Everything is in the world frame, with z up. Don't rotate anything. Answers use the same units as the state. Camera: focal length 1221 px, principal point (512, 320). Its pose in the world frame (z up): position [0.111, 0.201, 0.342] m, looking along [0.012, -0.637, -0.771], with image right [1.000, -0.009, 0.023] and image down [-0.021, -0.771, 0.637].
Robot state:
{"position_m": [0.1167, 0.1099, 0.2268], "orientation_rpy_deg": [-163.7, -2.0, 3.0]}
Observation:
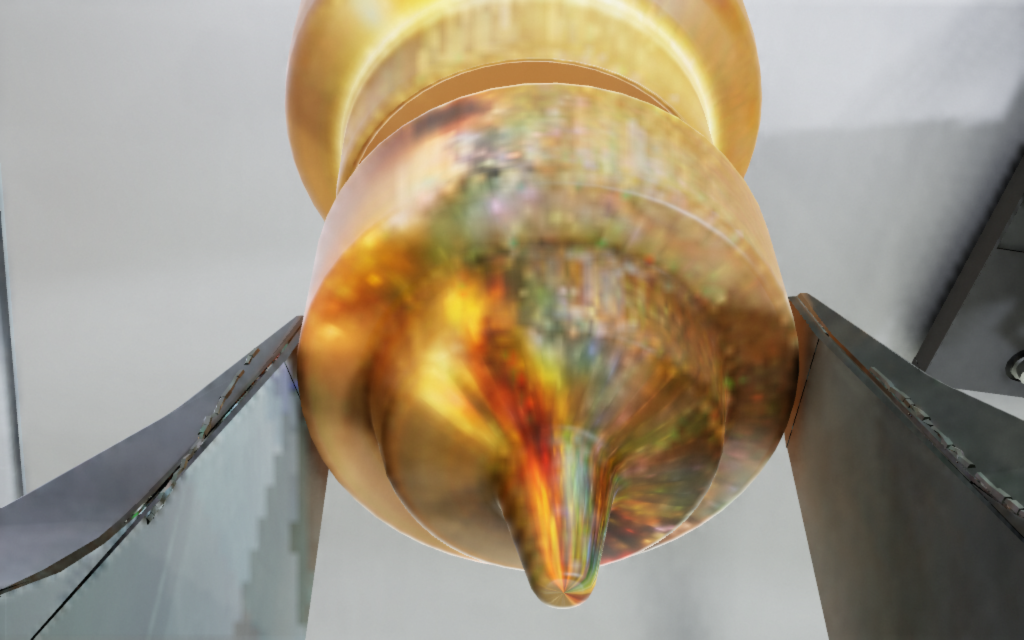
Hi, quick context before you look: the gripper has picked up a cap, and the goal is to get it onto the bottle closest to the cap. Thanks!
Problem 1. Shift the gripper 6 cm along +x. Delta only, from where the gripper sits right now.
[0.0600, 0.0000, 0.0000]
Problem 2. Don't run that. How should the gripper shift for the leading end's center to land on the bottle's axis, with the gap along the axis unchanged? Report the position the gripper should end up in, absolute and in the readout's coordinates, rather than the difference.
[0.1154, 0.1123, 0.2268]
